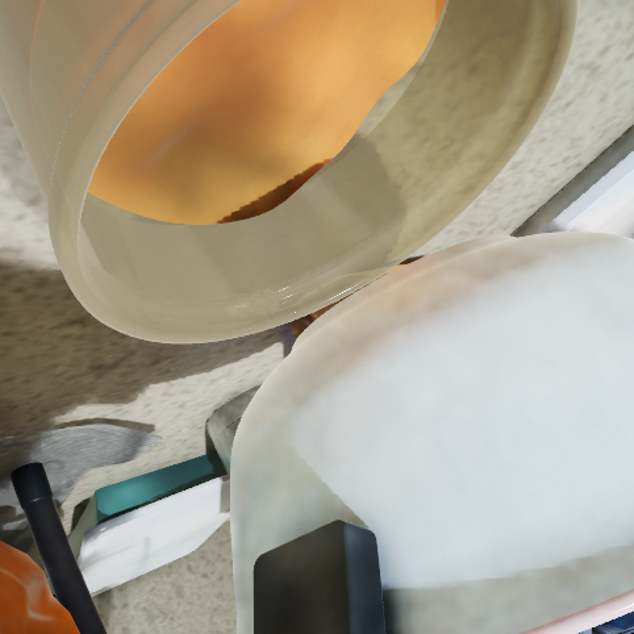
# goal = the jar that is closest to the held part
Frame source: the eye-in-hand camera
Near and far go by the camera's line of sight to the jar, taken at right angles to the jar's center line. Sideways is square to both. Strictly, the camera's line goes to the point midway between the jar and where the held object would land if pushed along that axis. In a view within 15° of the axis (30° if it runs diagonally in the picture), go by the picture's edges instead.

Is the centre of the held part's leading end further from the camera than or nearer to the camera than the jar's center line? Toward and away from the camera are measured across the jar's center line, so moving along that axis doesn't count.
Further

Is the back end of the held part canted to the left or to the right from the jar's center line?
Left

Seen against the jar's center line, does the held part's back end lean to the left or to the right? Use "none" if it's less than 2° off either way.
Left

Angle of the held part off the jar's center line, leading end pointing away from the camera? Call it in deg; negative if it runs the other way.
-6

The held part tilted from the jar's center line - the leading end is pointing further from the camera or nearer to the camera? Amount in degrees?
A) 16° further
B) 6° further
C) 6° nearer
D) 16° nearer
C

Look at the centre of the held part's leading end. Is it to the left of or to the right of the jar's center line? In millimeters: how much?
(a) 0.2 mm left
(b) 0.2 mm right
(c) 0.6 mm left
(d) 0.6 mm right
d
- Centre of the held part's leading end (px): (401, 301)
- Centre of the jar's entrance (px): (330, 191)
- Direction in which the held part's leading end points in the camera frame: [-0.41, -0.91, 0.11]
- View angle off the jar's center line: 60°
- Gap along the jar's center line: 11.3 mm
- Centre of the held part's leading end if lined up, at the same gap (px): (359, 238)
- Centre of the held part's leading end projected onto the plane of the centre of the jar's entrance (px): (379, 264)
